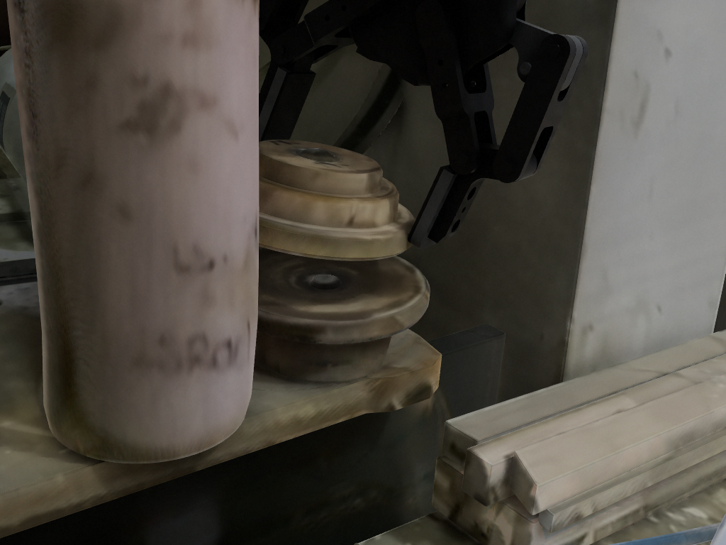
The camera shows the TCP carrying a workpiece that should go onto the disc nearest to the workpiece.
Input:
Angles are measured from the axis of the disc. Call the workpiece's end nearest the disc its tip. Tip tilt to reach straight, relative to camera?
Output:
3° away from the camera.
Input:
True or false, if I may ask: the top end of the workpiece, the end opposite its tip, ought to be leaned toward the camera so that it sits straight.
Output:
True
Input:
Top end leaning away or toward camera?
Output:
away
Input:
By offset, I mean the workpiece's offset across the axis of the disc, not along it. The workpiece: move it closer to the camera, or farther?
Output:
Closer
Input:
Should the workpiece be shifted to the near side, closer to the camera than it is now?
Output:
Yes
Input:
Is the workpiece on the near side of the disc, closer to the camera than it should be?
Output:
No
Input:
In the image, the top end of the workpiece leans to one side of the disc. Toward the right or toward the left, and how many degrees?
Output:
Toward the right, 6°
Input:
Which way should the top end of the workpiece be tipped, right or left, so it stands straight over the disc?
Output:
It should be tipped left.
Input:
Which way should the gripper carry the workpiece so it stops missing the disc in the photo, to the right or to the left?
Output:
It should carry it to the right.
